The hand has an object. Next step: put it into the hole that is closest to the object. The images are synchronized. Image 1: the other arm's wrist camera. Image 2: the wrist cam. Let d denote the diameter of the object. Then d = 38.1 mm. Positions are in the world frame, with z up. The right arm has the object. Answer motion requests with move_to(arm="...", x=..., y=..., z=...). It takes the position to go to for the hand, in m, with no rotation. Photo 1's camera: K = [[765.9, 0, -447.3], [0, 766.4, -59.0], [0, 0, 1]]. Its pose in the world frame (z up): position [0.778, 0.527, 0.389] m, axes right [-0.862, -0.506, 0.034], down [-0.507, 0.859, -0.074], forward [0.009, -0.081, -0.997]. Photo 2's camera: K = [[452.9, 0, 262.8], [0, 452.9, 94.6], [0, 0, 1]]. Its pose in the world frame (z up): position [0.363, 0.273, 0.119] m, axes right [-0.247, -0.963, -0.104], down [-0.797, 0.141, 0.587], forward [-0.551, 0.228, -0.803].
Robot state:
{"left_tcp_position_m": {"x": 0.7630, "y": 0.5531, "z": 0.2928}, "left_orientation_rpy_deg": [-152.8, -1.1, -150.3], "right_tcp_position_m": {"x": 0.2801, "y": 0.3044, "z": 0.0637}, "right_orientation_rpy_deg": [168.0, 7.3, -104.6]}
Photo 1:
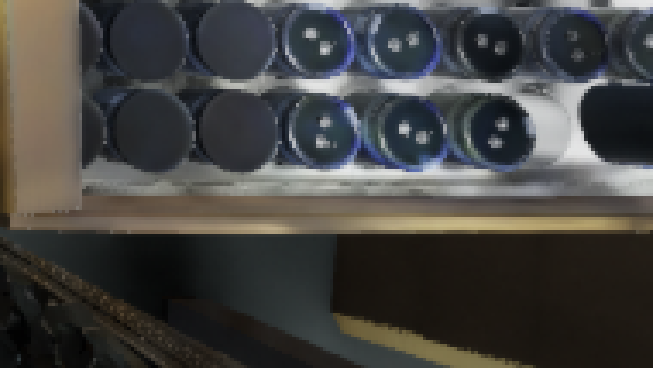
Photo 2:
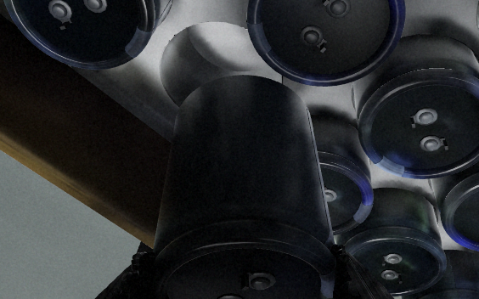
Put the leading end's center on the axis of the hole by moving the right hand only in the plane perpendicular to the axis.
move_to(arm="right", x=0.2845, y=0.3141, z=0.0637)
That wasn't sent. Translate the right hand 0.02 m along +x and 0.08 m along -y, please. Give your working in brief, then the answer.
Now at {"x": 0.2801, "y": 0.3044, "z": 0.0637}
Move by {"x": 0.0200, "y": -0.0800, "z": 0.0000}
x: 0.2801 + 0.0200 = 0.3001
y: 0.3044 - 0.0800 = 0.2244
z: 0.0637 + 0.0000 = 0.0637
Answer: move_to(arm="right", x=0.3001, y=0.2244, z=0.0637)
